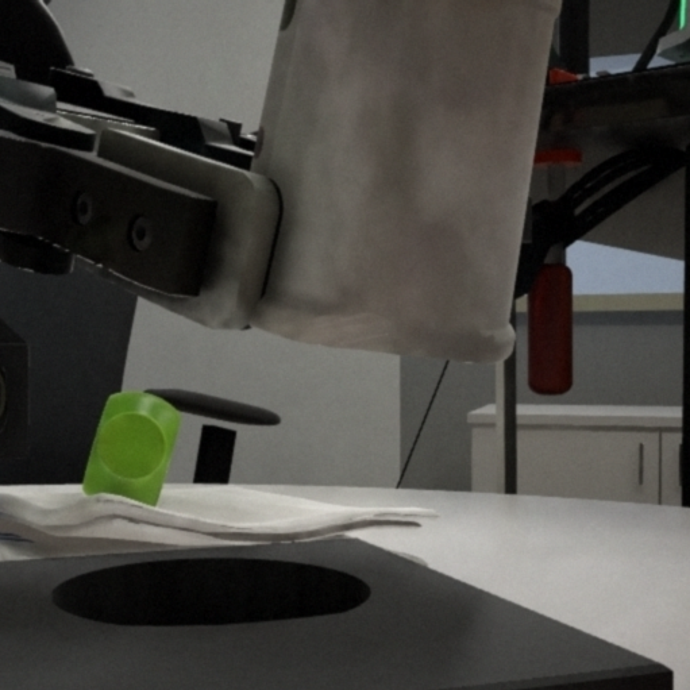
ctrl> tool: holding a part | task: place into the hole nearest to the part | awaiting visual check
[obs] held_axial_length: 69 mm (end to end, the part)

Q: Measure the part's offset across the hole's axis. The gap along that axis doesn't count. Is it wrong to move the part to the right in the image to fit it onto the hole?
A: Yes

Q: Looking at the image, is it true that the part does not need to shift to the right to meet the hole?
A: Yes

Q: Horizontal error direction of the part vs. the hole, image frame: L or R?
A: R

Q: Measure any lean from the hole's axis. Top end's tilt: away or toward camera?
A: toward

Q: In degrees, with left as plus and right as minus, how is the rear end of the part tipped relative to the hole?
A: -10°

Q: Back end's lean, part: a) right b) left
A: a

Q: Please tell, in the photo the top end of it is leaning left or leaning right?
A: right

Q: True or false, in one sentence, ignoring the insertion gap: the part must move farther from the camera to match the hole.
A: False, it must not move farther from the camera.

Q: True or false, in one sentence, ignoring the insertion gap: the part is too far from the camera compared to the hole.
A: True, it is too far from the camera.

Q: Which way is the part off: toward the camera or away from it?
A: Away from the camera, 11.1 mm.
